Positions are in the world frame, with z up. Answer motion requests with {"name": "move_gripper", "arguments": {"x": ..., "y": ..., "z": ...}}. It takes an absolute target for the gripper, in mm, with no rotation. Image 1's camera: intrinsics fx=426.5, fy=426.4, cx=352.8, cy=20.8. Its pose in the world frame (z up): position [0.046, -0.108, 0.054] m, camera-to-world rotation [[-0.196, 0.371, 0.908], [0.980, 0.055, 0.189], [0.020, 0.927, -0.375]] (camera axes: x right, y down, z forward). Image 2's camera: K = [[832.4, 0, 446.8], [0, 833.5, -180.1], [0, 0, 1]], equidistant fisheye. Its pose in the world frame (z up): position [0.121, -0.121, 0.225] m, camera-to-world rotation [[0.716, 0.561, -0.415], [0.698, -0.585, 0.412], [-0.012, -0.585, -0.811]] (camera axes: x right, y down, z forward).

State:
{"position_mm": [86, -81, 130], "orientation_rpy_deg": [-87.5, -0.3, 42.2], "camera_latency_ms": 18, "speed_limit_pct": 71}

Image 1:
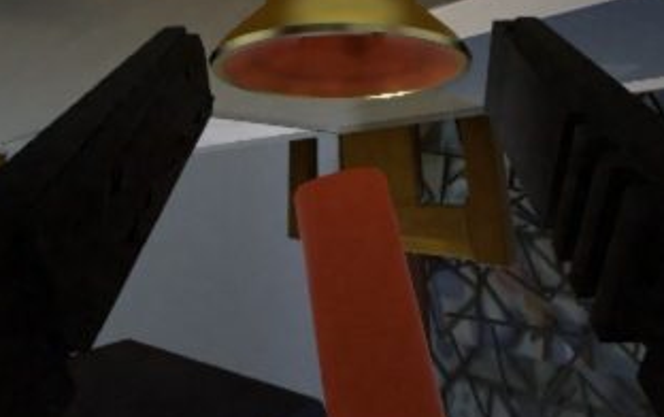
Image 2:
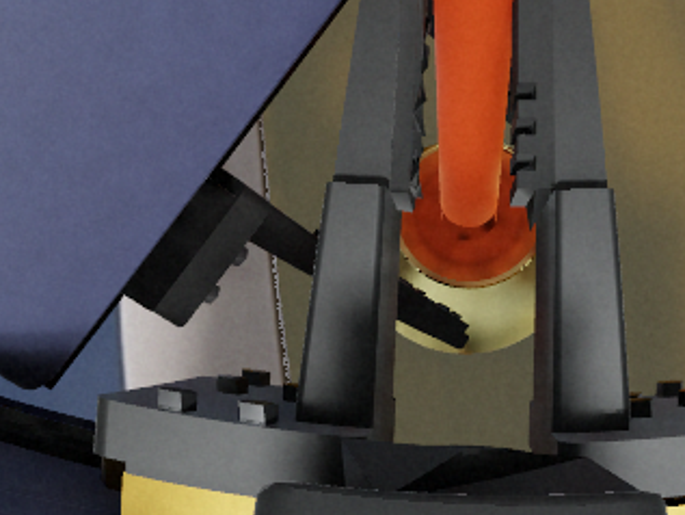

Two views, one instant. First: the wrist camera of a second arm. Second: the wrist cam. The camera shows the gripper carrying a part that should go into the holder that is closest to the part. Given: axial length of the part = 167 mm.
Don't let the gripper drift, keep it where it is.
{"name": "move_gripper", "arguments": {"x": 86, "y": -81, "z": 130}}

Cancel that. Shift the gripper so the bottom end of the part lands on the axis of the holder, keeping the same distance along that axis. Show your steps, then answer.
Now at [86, -81, 130]
Move by [0, 1, 0]
x: 86 + 0 = 86
y: -81 + 1 = -80
z: 130 + 0 = 130
Final answer: {"name": "move_gripper", "arguments": {"x": 86, "y": -80, "z": 130}}
